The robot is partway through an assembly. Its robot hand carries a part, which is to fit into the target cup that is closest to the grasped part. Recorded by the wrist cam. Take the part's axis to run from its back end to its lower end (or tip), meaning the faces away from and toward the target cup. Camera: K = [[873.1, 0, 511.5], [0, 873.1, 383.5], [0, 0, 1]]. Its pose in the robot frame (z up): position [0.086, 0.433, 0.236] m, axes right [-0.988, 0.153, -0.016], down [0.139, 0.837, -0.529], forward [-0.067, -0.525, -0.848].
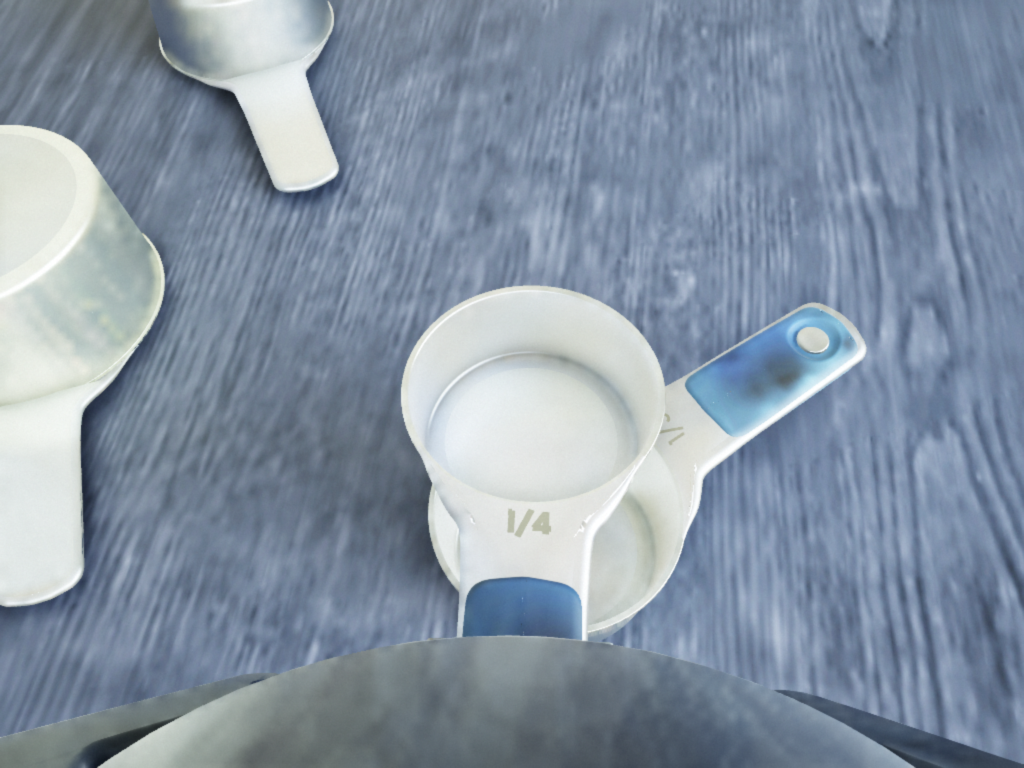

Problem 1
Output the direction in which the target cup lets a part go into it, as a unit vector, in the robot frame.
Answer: [0.00, 0.00, -1.00]
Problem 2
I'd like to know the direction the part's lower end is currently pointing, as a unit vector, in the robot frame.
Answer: [0.02, 0.02, -1.00]
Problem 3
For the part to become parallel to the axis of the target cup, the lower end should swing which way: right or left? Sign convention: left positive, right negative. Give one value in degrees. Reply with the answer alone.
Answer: -1.0
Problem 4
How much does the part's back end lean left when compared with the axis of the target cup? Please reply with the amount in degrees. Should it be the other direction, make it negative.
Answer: -1.0
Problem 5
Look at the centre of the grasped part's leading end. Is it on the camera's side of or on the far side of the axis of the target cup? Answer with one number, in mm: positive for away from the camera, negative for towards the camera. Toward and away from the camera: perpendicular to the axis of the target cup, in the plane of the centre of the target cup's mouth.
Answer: 12.7
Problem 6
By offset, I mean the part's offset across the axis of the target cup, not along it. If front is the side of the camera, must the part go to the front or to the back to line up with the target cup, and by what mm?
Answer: To the front, 12.7 mm.
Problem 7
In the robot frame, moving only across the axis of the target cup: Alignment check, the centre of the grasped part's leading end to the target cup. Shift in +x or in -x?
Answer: -x
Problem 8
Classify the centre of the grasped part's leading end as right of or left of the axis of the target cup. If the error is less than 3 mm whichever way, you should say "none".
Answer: Left
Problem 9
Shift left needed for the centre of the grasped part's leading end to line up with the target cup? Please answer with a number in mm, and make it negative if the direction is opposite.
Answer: -7.1
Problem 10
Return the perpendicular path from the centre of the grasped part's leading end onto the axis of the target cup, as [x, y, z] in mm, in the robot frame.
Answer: [-4.4, 13.8, 0.0]
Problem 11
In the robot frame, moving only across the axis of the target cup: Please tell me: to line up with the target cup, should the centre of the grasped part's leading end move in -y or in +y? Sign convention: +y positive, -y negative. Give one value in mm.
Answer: 13.8
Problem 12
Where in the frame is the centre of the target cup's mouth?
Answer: (556, 506)
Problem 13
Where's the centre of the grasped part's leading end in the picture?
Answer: (531, 440)
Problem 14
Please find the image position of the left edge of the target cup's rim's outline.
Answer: (434, 501)
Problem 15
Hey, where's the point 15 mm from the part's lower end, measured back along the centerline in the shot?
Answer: (532, 409)
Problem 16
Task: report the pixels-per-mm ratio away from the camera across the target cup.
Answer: 3.6
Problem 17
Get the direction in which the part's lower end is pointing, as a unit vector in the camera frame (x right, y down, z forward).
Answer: [0.00, 0.55, 0.84]
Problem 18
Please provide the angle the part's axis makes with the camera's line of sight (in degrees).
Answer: 29.5
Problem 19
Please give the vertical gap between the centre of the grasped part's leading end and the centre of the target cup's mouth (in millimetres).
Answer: 11.4
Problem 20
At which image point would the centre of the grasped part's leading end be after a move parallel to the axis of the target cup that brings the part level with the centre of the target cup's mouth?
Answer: (531, 461)
